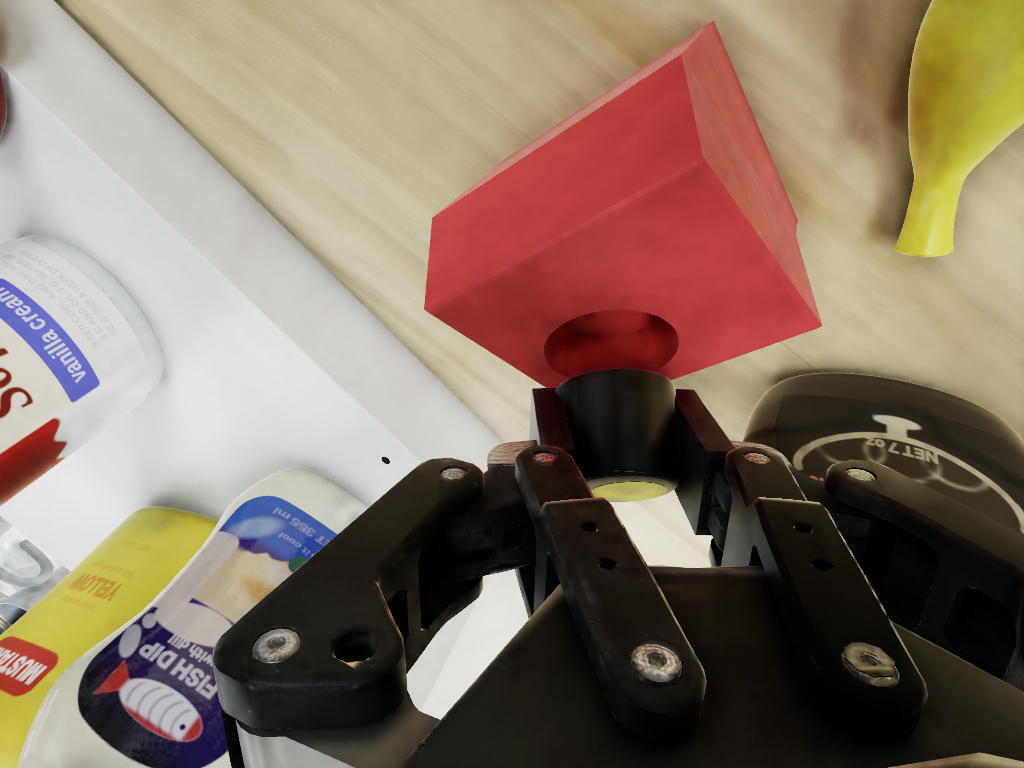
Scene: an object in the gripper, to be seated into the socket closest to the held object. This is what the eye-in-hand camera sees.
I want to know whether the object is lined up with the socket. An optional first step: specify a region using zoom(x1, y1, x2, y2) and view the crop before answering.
zoom(480, 260, 770, 550)
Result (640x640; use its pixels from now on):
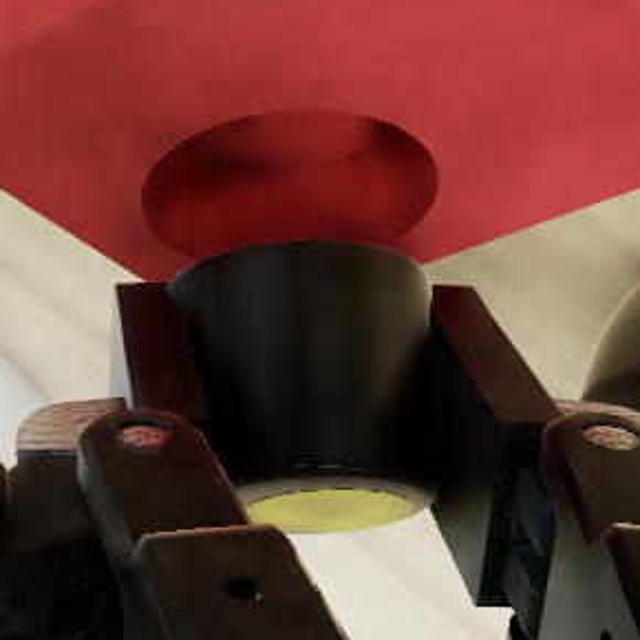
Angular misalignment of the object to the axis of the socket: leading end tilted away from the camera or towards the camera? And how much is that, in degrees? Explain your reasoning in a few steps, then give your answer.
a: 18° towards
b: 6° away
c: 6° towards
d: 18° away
Leading end at [294, 294]
20 mm back along its center line: [306, 455]
If it were straight, that would be at [307, 448]
The difference has a component of 7.5 px away from the camera
At about 3.41 px/mm, that's 7.5 / 3.41 = 2.2 mm
Its tail end leans asin(2.2 / 20) = 6° that way, so its leading end points towards the camera
So: c
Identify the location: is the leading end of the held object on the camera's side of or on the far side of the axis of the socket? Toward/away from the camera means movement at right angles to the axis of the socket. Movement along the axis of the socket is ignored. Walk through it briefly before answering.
Leading end at [294, 294], socket at [288, 198]
Gap along the axis ≈ 8.2 mm
Pushed straight in, it lands at [289, 236]
Its miss has a component of 38.5 px away from the camera
Scale that way ≈ 4.39 px/mm
Offset = 38.5 / 4.39 = 8.8 mm
So: far side
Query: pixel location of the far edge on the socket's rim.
[294, 271]
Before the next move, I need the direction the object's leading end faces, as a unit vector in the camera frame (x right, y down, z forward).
[-0.01, -0.91, 0.40]
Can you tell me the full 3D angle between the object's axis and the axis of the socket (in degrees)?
6°
